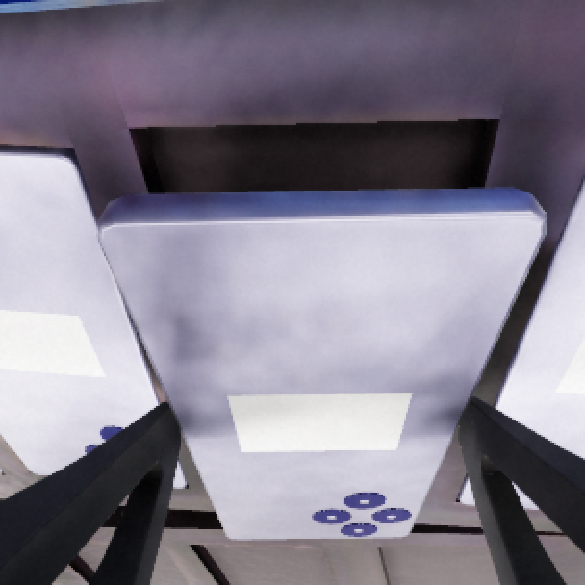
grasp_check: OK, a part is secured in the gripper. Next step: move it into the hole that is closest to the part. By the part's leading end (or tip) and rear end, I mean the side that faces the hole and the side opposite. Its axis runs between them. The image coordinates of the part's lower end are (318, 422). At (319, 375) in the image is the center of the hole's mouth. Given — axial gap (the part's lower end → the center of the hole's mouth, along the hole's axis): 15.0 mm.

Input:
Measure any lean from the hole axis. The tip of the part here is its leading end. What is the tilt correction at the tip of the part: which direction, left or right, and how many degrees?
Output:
Right, 6°

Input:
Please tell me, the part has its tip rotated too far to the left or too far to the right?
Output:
Too far to the left.

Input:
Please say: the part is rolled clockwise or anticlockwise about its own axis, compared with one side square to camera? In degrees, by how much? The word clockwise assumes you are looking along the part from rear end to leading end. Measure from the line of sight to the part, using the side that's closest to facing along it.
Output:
1 degree clockwise

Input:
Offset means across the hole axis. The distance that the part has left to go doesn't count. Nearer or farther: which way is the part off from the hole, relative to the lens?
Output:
Farther

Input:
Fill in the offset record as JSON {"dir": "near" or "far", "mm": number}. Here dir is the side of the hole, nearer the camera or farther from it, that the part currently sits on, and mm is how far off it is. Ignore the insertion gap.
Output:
{"dir": "far", "mm": 3}

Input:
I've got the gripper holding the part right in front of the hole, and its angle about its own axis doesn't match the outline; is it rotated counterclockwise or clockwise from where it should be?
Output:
It's rotated 2° clockwise from where it should be.

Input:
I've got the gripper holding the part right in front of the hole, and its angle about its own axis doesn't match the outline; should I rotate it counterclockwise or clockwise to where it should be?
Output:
Rotate it 2° counterclockwise.

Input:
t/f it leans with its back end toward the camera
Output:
false

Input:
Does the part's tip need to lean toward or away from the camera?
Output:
It needs to lean away from the camera.

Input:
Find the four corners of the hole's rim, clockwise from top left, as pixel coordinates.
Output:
(125, 126), (502, 117), (414, 498), (240, 487)

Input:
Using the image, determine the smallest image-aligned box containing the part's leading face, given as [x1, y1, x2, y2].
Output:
[102, 183, 539, 518]

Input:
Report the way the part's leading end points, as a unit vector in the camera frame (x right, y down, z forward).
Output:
[-0.01, -0.69, 0.73]

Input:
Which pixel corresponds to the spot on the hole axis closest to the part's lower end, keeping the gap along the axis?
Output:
(316, 416)

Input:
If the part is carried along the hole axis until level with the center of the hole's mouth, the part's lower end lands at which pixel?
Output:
(321, 381)
